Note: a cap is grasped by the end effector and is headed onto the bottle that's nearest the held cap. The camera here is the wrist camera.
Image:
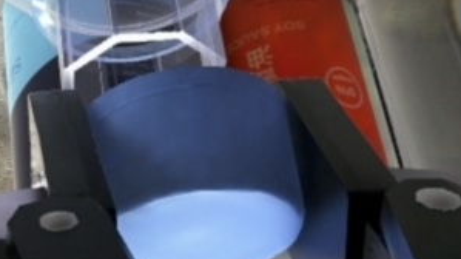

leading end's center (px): (179, 123)
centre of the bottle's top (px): (143, 85)
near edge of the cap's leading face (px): (171, 66)
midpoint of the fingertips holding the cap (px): (172, 145)
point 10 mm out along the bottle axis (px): (151, 141)
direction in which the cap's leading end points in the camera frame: [-0.05, -0.86, 0.51]
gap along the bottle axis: 5.2 mm
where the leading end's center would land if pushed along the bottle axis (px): (174, 95)

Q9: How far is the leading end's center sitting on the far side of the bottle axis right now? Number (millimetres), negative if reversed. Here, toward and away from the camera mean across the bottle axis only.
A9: 3.6

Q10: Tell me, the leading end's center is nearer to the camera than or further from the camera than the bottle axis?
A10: further

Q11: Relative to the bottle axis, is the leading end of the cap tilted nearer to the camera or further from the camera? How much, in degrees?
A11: 5° nearer

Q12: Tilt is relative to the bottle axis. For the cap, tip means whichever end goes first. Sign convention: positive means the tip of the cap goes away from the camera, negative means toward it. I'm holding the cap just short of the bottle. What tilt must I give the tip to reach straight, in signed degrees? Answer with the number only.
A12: 5
